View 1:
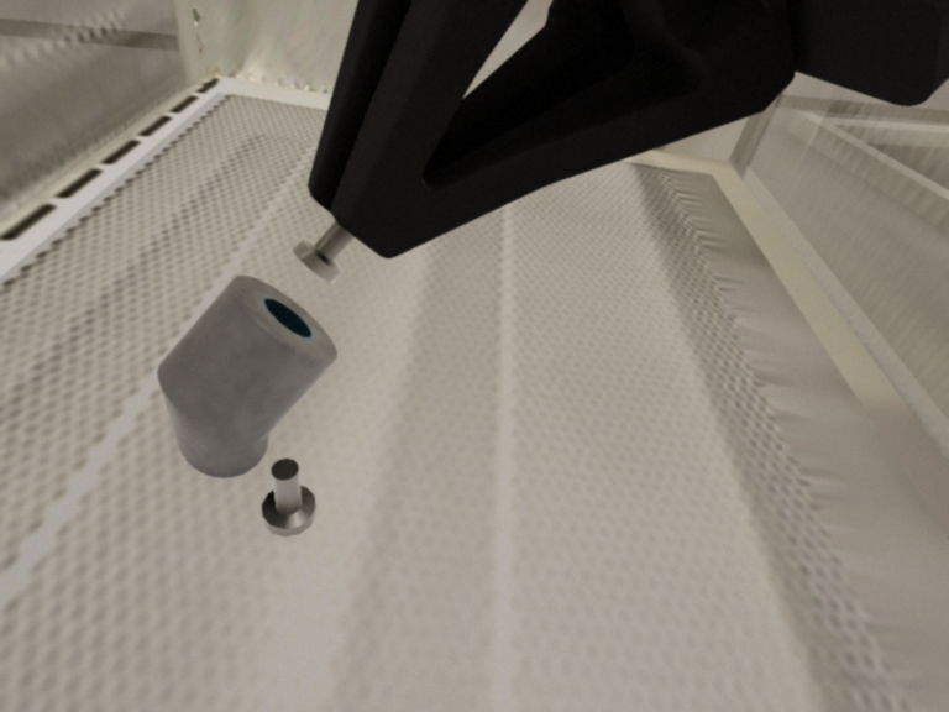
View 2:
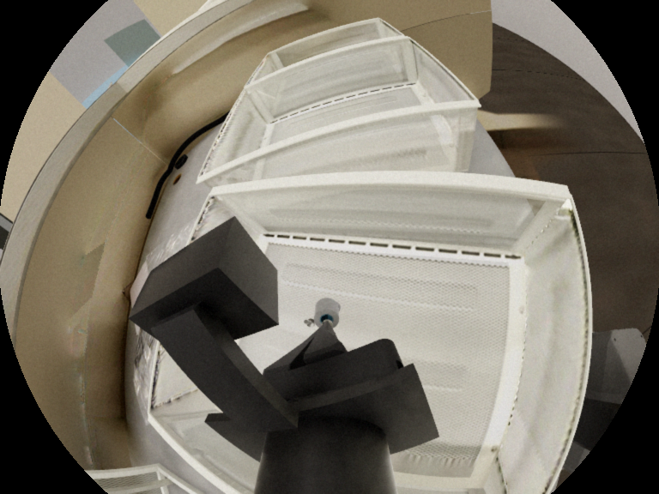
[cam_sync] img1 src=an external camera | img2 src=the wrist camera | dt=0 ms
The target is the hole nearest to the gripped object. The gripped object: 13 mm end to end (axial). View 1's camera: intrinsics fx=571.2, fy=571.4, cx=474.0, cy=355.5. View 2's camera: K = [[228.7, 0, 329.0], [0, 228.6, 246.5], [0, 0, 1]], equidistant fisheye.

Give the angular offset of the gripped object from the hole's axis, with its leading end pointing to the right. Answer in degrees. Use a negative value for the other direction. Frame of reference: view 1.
1
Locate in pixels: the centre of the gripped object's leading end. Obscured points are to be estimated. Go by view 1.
(313,265)
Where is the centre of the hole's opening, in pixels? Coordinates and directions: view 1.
(288,318)
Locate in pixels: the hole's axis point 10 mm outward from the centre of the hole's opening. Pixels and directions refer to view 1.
(324,277)
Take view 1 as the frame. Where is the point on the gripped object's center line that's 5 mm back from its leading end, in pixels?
(331,244)
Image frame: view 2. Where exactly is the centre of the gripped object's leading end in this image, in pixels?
(327,323)
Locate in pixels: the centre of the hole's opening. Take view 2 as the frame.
(326,319)
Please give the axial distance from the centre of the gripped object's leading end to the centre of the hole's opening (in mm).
10.4 mm
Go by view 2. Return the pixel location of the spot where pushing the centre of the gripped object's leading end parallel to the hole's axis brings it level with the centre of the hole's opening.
(327,317)
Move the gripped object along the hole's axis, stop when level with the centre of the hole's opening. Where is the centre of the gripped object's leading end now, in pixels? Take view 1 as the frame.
(276,307)
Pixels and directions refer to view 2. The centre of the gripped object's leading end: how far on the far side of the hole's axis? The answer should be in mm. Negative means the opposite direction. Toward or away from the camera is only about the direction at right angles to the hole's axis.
-2.7
